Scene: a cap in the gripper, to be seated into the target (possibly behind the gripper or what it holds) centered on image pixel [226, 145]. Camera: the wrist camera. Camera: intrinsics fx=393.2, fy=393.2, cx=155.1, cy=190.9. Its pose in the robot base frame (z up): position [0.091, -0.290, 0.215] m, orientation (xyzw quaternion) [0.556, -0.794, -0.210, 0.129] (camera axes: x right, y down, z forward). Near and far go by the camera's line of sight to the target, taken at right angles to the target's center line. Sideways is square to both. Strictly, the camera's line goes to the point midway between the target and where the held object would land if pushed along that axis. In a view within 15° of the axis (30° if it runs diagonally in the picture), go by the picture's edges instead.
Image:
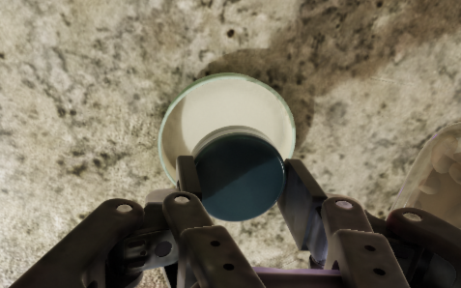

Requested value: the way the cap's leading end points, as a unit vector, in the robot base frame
[-0.02, -0.01, -1.00]
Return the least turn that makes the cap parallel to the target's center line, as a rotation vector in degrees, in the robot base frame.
[1, -1, 0]
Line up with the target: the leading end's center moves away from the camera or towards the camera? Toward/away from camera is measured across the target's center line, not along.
Away
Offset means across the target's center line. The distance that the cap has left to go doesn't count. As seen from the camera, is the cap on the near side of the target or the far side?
near
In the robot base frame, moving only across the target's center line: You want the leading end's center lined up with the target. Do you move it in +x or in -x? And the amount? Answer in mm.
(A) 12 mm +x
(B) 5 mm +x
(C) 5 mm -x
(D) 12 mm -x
C
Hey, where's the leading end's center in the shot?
[233, 168]
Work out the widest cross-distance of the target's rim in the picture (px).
134
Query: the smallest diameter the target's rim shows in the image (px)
120
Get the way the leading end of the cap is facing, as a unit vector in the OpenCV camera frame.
[0.05, -0.47, 0.88]
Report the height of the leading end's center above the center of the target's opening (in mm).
40
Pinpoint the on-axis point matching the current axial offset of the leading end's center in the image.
[237, 178]
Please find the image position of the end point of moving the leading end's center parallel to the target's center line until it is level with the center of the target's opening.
[222, 136]
